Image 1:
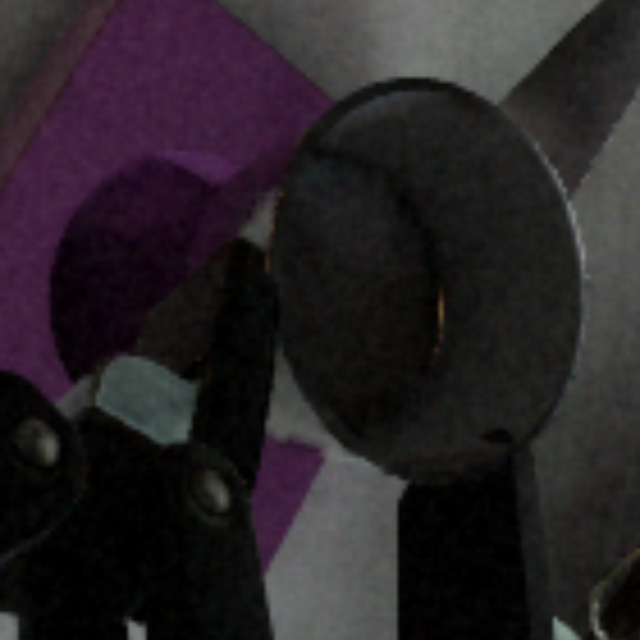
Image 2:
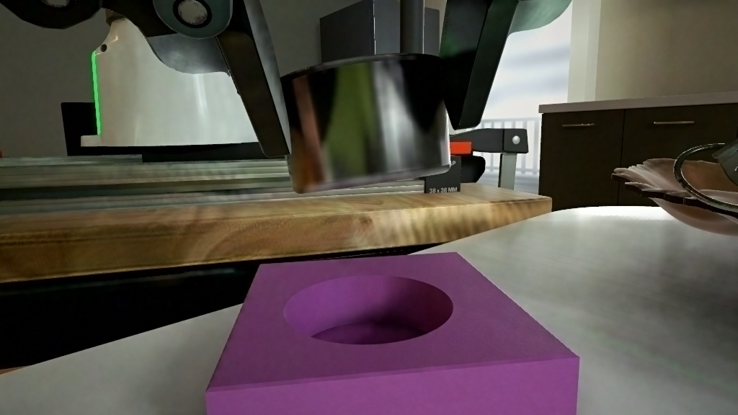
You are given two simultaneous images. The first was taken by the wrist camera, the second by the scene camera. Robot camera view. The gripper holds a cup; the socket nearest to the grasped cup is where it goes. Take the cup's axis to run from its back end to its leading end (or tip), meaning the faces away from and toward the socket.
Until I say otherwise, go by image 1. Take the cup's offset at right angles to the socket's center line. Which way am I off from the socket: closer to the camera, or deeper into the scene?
Deeper into the scene.
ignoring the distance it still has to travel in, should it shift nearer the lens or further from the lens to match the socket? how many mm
nearer the lens, 4 mm
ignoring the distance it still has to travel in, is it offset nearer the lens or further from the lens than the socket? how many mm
further from the lens, 4 mm
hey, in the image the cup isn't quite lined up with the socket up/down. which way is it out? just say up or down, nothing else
up
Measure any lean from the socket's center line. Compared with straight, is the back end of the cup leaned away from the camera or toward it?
Toward the camera
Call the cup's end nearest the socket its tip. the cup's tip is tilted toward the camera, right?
no
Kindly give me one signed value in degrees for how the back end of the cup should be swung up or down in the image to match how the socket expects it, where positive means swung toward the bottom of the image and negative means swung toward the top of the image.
+9°
